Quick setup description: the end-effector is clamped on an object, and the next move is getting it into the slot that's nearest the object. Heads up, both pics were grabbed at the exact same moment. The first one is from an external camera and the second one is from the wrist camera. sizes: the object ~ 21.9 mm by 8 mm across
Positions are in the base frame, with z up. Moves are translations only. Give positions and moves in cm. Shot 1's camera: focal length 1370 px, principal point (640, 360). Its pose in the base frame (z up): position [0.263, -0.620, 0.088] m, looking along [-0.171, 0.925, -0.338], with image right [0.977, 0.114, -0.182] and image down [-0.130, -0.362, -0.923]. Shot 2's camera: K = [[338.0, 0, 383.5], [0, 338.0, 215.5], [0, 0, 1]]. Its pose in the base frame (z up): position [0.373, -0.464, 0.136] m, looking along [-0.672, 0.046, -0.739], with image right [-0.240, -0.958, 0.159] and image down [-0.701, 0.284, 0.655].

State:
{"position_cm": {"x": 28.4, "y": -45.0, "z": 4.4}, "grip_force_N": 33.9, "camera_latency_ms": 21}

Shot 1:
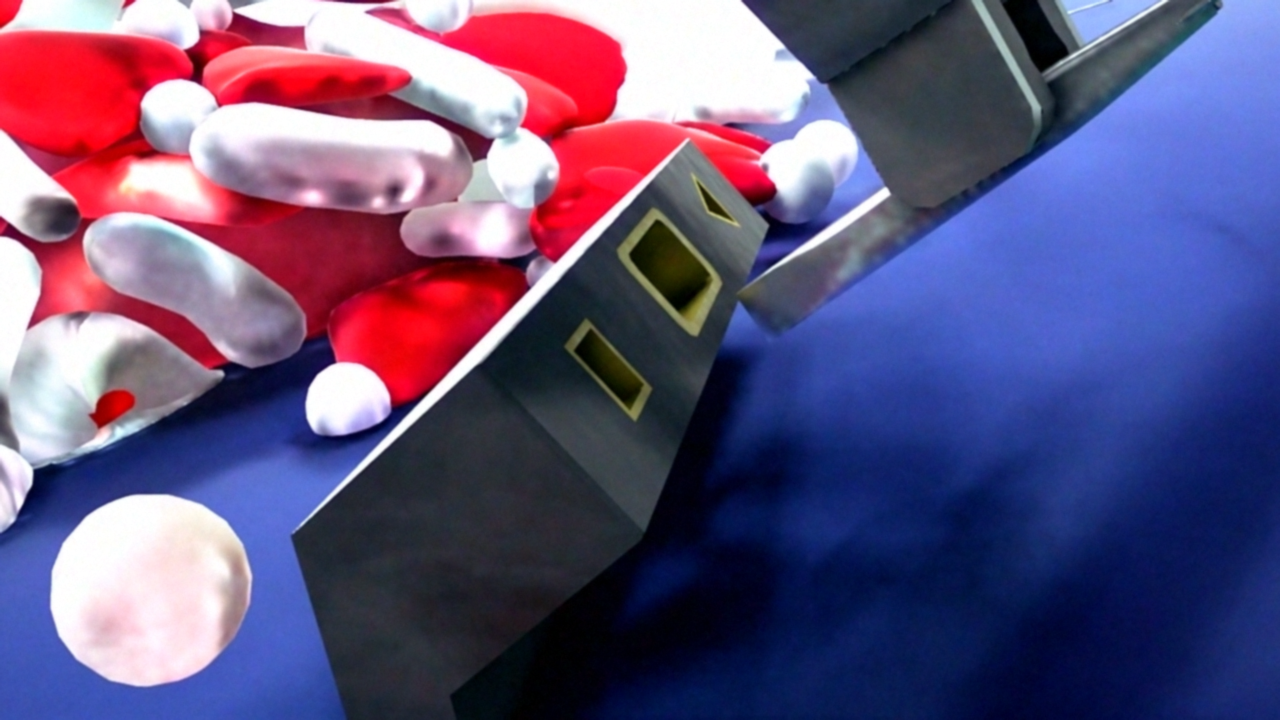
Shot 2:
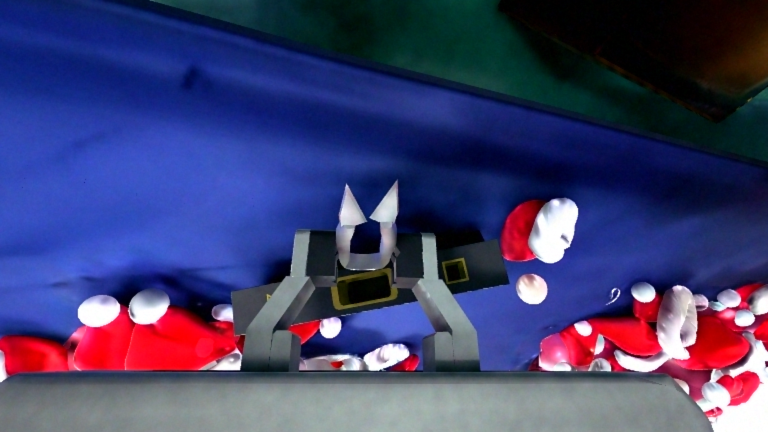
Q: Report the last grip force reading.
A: 33.9 N
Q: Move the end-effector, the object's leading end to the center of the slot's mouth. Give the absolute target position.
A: {"x": 27.3, "y": -44.6, "z": 5.1}
